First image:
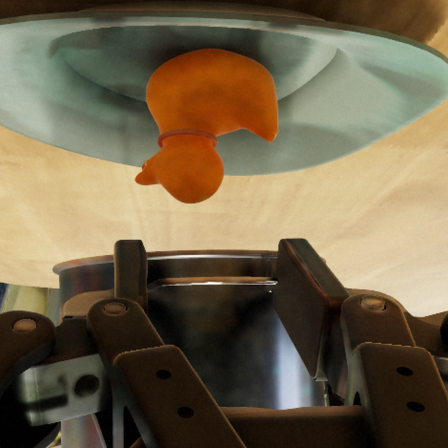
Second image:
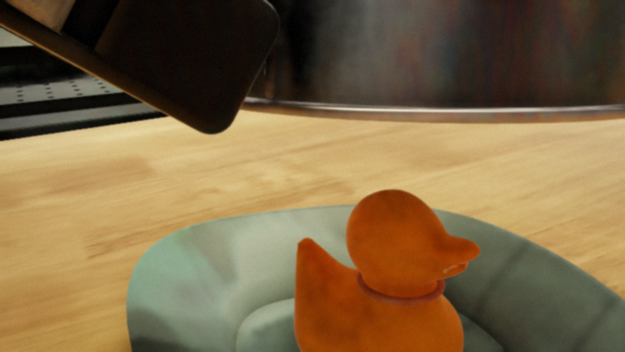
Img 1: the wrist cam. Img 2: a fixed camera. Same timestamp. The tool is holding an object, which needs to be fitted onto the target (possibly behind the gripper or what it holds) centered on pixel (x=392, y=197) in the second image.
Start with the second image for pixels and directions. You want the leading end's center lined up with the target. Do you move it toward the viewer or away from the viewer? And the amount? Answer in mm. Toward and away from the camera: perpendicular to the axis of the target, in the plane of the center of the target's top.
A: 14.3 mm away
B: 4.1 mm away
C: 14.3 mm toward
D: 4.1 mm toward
D
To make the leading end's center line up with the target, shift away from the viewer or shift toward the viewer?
Toward
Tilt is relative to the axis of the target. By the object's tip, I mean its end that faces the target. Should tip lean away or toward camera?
away
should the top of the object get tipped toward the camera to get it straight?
yes
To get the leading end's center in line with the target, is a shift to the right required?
No
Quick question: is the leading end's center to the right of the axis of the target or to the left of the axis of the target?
Right
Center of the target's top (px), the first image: (189, 199)
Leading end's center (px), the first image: (185, 265)
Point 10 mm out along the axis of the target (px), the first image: (187, 225)
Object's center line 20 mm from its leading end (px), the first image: (187, 320)
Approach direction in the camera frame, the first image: [0.09, -0.98, 0.20]
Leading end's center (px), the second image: (416, 99)
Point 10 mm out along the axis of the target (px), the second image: (393, 157)
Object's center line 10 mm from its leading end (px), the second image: (418, 54)
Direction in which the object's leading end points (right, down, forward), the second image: [0.00, 0.98, 0.22]
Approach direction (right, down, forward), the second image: [0.03, 0.94, 0.35]
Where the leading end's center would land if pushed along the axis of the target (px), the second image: (412, 191)
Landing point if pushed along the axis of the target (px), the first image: (189, 204)
